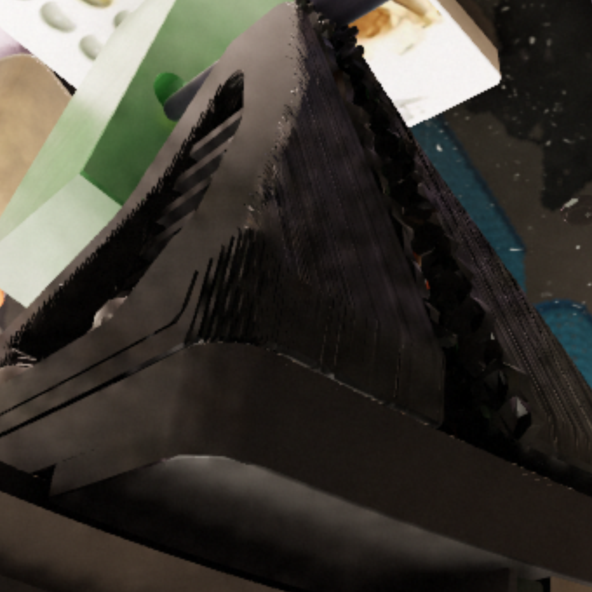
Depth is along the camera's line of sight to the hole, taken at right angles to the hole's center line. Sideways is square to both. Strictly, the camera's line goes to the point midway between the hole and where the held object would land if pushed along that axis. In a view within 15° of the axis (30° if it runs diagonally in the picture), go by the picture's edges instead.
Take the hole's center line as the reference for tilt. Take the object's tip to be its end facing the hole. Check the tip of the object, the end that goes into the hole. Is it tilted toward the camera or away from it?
Away from it
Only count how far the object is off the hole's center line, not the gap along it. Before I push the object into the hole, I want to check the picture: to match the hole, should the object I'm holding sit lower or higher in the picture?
higher
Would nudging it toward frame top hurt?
No
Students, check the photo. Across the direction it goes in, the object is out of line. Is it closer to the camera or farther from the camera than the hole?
Closer
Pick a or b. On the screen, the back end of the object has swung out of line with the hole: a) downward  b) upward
a
